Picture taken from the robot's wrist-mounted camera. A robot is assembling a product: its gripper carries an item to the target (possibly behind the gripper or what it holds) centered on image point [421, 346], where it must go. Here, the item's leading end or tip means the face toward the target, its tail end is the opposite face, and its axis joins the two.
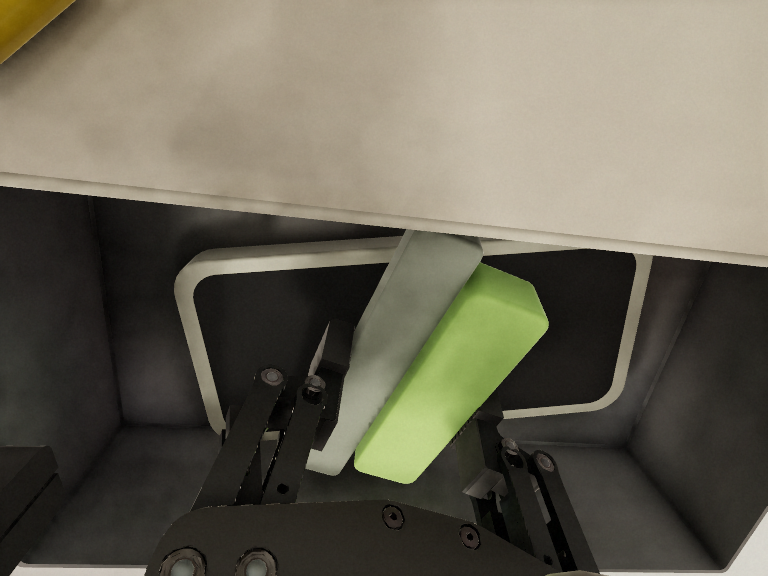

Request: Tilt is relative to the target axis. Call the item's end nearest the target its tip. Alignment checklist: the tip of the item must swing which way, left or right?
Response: left
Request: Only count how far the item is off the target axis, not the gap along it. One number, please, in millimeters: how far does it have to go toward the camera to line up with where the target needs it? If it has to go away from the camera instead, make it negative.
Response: -7.3 mm
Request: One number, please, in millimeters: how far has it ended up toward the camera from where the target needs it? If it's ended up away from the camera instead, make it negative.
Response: +7.3 mm
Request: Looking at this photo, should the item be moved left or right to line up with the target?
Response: It should be moved right.
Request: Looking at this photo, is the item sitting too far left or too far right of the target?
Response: It's sitting too far left.
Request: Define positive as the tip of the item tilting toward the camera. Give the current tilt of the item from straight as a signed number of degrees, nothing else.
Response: 10.0
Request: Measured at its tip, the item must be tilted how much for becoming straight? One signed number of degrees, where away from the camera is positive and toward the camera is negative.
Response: +10.0°
